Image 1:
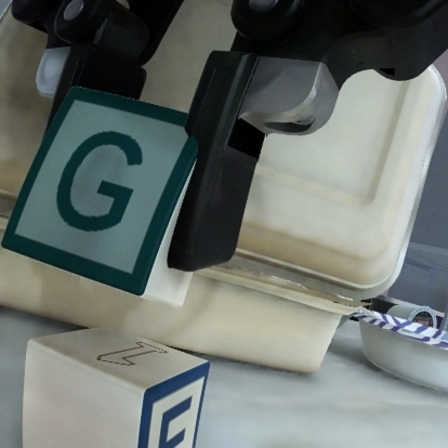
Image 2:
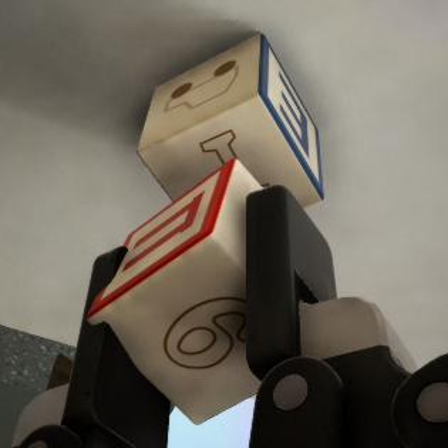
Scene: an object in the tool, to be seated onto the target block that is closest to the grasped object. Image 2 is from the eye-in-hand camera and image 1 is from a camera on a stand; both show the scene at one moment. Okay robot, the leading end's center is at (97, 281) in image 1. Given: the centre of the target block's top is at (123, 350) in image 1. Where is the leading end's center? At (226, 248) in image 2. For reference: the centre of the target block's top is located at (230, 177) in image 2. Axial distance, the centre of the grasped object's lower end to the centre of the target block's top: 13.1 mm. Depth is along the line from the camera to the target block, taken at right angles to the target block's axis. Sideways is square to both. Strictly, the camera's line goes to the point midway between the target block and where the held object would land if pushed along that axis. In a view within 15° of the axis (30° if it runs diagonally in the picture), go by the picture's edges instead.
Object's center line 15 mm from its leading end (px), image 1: (124, 205)
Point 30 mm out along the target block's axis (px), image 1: (158, 202)
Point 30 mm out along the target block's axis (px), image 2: (221, 270)
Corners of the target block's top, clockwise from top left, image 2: (133, 152), (260, 90), (326, 202), (206, 250)
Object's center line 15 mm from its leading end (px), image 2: (215, 289)
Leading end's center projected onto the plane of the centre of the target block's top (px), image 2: (230, 210)
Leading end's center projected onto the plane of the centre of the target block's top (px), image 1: (85, 349)

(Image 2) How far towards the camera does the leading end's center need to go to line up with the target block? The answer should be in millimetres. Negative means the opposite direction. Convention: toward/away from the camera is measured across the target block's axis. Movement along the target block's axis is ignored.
9

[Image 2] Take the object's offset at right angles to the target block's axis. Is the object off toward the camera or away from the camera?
away from the camera

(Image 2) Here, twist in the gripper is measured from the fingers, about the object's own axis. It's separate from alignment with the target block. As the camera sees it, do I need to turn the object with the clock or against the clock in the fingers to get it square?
with

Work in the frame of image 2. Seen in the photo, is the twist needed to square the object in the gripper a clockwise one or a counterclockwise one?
It's a clockwise twist.

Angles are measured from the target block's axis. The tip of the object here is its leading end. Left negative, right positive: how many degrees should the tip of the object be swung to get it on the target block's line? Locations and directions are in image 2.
-5°

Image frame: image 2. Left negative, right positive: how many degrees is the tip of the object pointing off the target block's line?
5°

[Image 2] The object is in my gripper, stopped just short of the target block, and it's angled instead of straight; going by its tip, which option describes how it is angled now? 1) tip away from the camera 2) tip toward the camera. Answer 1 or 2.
1

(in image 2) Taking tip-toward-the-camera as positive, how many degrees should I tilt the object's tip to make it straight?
8 degrees

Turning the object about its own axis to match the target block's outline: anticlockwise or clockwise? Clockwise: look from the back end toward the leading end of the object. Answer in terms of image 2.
Clockwise

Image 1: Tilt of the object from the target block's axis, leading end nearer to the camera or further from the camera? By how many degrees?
8° nearer

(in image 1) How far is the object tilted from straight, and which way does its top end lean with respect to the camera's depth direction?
8 degrees, top end away from the camera

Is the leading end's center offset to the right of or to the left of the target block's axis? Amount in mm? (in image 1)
8 mm left
